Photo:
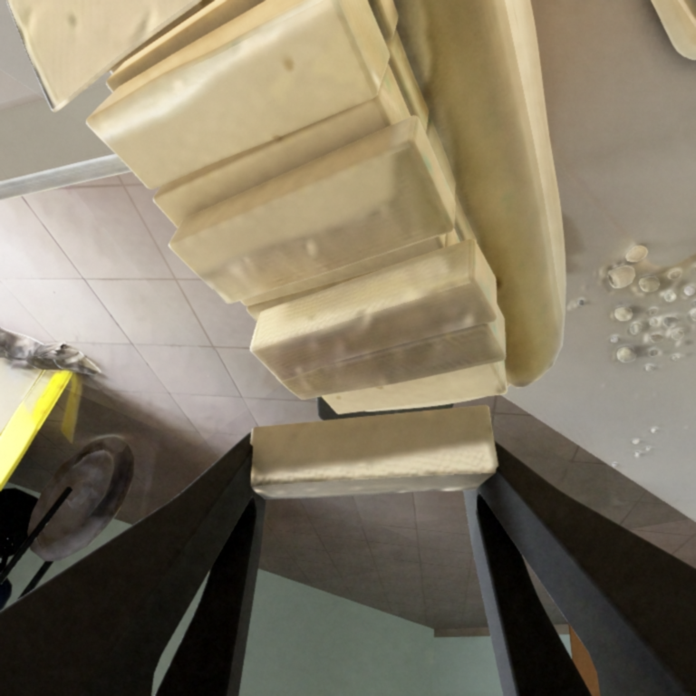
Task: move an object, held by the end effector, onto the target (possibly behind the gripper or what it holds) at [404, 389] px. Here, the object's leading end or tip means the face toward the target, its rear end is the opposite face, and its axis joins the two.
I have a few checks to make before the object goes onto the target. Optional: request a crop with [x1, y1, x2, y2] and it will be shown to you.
[120, 200, 550, 630]
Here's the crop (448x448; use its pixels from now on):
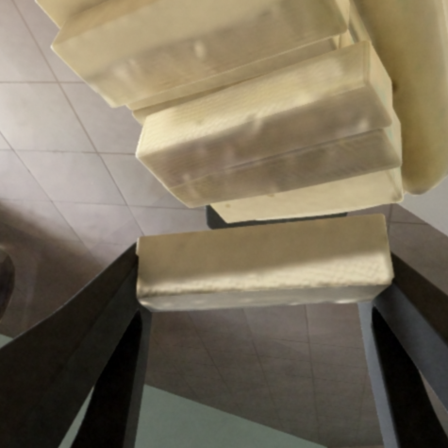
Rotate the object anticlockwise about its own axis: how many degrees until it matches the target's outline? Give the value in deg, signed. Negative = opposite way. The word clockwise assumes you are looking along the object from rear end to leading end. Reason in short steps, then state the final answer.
Across its leading end, its midline runs from [138, 248] to [383, 226]
Matched to the target, that would run from [152, 256] to [379, 216]
So it's rolled about 14° clockwise
Answer: 14
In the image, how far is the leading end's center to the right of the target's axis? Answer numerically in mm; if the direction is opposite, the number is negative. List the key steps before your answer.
Leading end at [254, 238], target at [296, 197]
Gap along the axis ≈ 19.0 mm
Pushed straight on, it lands at [265, 166]
Its miss has a component of 34.6 px to the left
Scale that way ≈ 4.21 px/mm
Offset = 34.6 / 4.21 = 8.2 mm
Answer: -8.2
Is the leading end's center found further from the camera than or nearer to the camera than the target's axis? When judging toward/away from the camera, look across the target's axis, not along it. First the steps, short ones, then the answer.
Leading end at [254, 238], target at [296, 197]
Gap along the axis ≈ 19.0 mm
Pushed straight on, it lands at [265, 166]
Its miss has a component of 27.0 px nearer to the camera
Scale that way ≈ 2.43 px/mm
Offset = 27.0 / 2.43 = 11.1 mm
Answer: Nearer
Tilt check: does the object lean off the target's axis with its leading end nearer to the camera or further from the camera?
Nearer
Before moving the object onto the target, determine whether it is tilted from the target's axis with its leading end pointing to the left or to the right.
Left
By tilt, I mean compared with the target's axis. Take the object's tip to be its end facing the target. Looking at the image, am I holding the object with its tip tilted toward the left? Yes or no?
Yes
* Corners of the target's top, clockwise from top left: [198, 193], [386, 162], [404, 202], [226, 224]
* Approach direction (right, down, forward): [0.16, -0.78, 0.61]
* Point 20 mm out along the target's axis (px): [288, 272]
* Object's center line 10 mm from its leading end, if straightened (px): [247, 283]
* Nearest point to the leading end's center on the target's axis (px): [288, 268]
